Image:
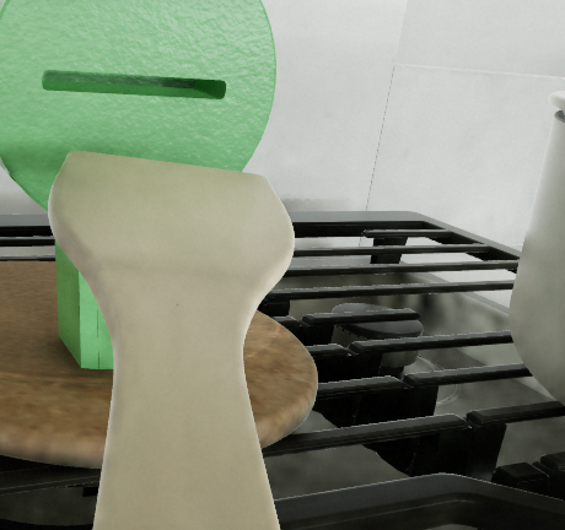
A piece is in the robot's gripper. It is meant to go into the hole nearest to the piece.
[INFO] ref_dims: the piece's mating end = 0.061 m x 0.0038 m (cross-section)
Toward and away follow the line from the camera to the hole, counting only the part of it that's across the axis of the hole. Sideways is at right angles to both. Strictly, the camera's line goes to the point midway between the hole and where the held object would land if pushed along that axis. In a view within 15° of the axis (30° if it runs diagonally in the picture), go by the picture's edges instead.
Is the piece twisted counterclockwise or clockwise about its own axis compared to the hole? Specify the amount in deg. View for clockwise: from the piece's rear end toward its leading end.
1° clockwise
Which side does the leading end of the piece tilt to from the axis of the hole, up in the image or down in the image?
up
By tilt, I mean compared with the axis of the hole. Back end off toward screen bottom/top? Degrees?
Toward screen bottom, 11°
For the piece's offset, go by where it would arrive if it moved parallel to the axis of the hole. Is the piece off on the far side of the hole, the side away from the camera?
Yes
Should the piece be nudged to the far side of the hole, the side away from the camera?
No
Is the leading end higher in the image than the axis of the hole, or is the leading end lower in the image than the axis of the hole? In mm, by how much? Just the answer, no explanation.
17.9 mm lower
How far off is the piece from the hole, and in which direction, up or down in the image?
17.9 mm down
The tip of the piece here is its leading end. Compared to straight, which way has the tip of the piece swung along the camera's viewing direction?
Away from the camera
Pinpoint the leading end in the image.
(167, 165)
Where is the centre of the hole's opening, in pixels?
(136, 85)
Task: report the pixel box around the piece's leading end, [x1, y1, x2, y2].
[76, 148, 258, 182]
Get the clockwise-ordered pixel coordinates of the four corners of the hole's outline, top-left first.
(42, 69), (227, 80), (224, 99), (41, 89)
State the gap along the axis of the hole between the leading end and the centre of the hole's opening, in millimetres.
32.5
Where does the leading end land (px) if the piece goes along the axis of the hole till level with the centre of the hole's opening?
(131, 144)
